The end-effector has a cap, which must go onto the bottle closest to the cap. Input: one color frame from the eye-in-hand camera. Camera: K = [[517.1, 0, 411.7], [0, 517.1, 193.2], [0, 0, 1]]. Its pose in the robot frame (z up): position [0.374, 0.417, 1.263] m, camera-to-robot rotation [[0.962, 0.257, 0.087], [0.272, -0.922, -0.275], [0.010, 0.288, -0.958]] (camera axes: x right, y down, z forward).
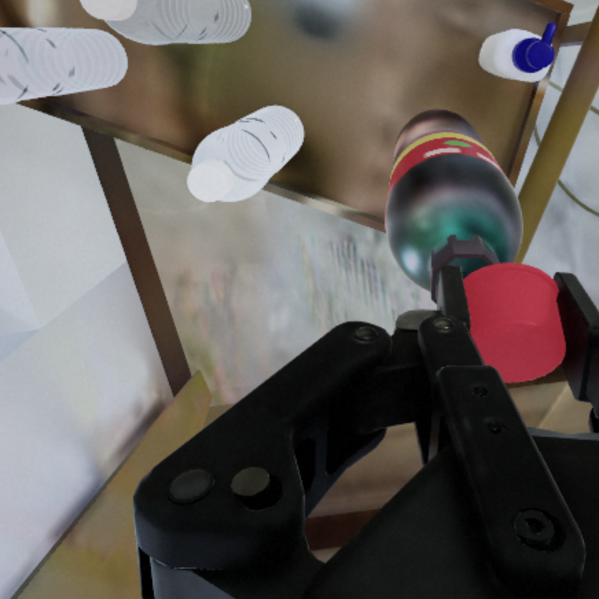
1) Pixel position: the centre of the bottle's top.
(466, 287)
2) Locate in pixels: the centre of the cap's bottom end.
(506, 298)
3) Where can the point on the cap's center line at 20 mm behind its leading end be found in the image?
(512, 352)
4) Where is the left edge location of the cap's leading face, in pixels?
(455, 305)
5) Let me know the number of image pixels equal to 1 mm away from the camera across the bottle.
2.7
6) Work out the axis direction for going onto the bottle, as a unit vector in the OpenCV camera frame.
[-0.01, -0.29, 0.96]
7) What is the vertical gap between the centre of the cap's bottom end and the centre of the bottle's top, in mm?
12 mm
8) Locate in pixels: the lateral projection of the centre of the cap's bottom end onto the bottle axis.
(471, 304)
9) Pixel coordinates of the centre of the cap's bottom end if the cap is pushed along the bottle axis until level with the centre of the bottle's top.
(499, 281)
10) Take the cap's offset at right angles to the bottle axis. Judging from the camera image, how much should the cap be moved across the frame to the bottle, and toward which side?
11 mm toward the left
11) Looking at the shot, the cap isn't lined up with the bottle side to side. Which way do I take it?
Left
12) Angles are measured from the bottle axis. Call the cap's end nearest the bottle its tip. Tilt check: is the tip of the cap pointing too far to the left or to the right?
right
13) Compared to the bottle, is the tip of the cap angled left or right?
Right.
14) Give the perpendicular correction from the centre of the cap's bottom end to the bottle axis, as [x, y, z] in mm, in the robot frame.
[-10.0, -5.1, 0.0]
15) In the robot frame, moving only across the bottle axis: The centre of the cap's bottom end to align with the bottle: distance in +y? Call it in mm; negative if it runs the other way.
-5
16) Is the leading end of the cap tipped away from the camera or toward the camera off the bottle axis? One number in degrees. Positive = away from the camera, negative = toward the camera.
-20
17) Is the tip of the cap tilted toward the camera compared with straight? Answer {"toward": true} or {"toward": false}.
{"toward": true}
